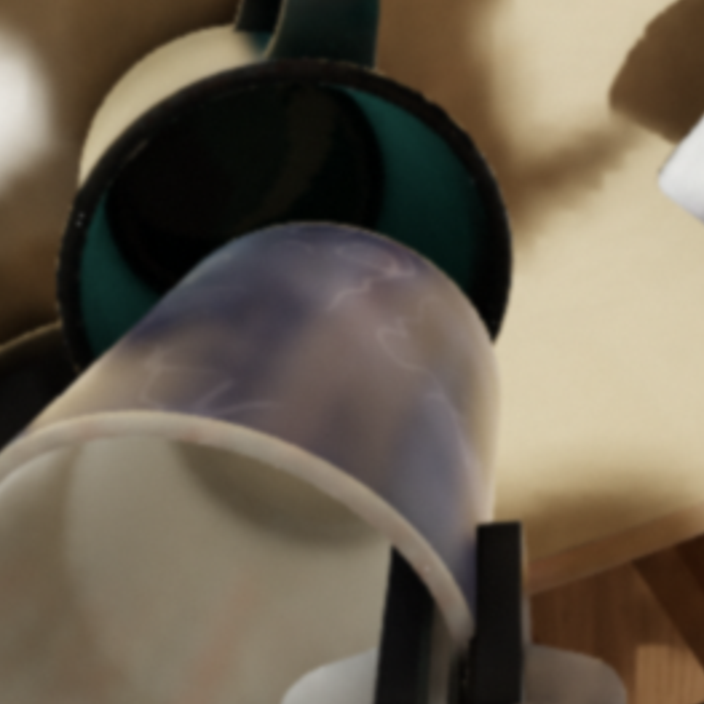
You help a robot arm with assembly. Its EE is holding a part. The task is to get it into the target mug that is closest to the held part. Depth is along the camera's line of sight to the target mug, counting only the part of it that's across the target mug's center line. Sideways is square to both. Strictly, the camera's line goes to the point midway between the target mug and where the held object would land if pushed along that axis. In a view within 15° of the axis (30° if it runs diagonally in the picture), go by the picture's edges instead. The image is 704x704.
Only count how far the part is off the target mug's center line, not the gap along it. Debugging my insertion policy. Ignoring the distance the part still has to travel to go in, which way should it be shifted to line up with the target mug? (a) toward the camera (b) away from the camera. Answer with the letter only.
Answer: a

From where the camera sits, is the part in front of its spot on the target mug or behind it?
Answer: behind

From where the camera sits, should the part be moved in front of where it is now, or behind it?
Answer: in front

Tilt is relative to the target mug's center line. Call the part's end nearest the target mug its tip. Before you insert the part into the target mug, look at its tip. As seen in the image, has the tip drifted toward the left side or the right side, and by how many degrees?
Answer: The right side, 20 degrees

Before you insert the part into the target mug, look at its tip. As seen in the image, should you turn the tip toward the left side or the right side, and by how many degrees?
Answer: The left side, 20 degrees

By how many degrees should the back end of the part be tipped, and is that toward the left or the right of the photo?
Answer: 20°, toward the right.

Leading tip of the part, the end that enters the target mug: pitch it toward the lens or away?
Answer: Toward the lens

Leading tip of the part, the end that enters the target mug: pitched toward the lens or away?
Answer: Away
